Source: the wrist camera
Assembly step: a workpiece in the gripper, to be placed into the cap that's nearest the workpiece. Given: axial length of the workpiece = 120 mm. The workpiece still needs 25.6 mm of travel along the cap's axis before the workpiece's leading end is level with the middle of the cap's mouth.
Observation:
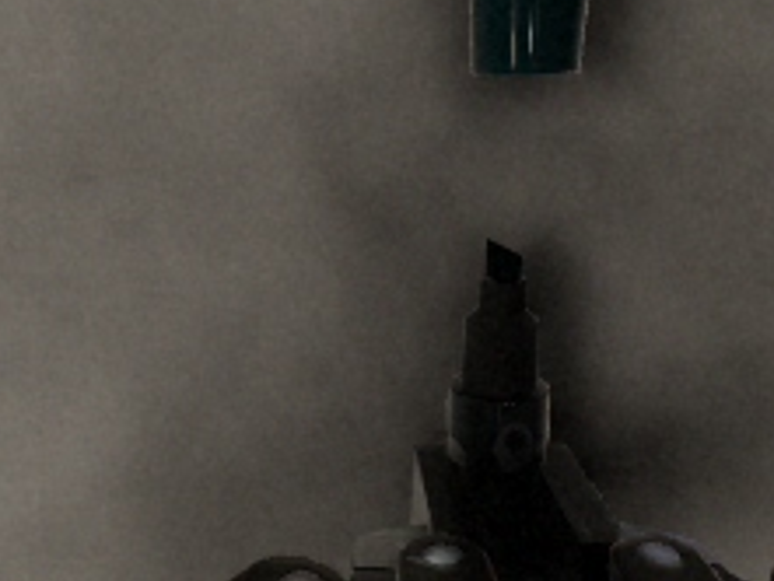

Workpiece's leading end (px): x=499, y=239
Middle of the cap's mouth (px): x=525, y=73
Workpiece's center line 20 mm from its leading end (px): x=495, y=360
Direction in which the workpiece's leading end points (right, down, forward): [0.00, -0.97, -0.22]
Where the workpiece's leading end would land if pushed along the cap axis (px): x=503, y=73
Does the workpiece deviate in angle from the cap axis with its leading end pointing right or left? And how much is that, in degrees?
1° right
